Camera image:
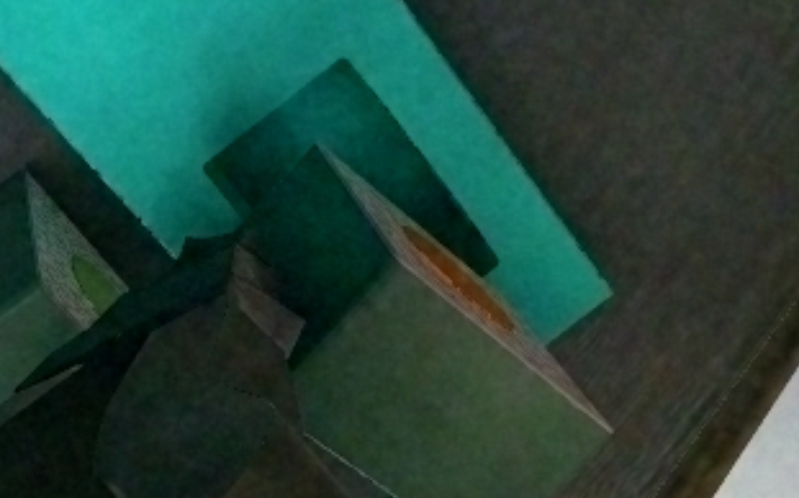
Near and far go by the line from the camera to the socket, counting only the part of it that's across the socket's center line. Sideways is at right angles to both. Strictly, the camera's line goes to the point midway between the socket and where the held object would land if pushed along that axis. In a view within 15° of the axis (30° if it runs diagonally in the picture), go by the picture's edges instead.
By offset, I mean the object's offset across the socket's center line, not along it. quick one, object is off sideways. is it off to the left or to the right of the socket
to the left
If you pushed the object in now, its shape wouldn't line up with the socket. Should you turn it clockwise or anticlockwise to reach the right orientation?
Turn it clockwise.
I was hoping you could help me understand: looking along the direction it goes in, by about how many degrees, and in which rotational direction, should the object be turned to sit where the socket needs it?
11° clockwise
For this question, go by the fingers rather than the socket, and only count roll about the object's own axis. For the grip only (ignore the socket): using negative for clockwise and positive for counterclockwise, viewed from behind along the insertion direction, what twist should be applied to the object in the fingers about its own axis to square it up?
-13°
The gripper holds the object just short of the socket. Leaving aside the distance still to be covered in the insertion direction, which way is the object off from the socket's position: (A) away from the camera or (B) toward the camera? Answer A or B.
A
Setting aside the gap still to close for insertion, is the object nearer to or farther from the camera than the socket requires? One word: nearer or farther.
farther
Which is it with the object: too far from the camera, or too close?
Too far from the camera, 6.0 mm.
